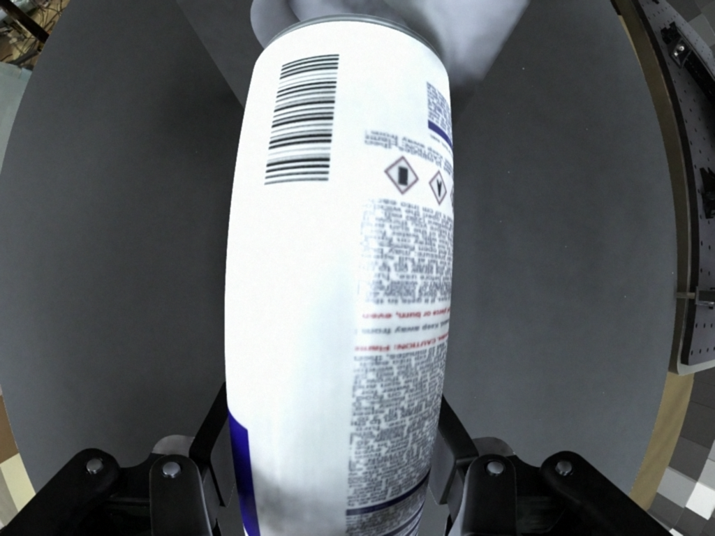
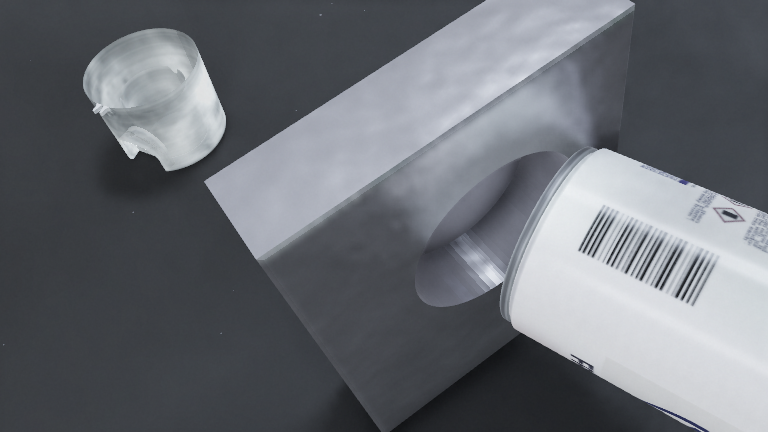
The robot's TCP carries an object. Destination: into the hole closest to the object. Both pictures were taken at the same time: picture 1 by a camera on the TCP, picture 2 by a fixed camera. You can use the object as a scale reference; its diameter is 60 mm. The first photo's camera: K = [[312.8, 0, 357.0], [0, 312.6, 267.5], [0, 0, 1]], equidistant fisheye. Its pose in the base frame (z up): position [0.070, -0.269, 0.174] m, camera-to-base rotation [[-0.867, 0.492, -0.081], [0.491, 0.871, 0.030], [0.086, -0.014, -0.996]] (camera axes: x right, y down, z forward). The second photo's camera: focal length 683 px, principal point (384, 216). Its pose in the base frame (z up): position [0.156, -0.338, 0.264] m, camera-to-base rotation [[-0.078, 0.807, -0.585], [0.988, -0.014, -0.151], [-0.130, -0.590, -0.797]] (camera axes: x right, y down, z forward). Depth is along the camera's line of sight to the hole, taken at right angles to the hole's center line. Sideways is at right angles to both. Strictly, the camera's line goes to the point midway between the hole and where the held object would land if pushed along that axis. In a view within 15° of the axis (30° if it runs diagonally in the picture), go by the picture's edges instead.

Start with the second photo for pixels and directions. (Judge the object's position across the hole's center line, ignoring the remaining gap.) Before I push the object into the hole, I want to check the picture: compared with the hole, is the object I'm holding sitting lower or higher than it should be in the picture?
higher
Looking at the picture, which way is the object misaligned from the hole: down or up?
Up
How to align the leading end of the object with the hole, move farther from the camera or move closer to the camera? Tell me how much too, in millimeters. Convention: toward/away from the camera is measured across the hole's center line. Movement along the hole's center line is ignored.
closer, 4 mm
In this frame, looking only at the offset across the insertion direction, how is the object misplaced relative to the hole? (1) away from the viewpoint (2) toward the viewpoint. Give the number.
1
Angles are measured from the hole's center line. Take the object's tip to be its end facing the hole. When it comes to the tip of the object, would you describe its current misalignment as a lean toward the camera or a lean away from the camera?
Toward
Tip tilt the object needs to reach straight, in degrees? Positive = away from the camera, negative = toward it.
+9°
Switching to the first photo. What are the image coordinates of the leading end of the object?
(351, 76)
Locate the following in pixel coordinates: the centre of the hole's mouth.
(330, 46)
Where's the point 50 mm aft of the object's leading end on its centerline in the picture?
(341, 229)
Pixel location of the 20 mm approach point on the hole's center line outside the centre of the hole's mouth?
(303, 88)
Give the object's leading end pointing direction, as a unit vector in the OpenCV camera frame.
[0.05, -1.00, 0.02]
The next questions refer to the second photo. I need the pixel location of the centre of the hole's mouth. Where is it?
(497, 233)
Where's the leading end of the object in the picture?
(548, 234)
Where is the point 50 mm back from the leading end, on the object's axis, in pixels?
(714, 314)
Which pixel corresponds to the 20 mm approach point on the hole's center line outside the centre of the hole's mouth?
(541, 278)
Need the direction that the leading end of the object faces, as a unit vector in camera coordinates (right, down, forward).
[-0.79, -0.42, 0.44]
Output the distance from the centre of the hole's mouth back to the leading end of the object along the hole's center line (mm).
10 mm
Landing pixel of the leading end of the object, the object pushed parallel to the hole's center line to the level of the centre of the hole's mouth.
(526, 213)
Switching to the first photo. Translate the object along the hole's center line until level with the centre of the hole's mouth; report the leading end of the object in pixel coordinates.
(362, 55)
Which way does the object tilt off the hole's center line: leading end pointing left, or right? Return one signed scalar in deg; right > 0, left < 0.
-19
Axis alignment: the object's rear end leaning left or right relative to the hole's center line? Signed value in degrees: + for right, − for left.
19
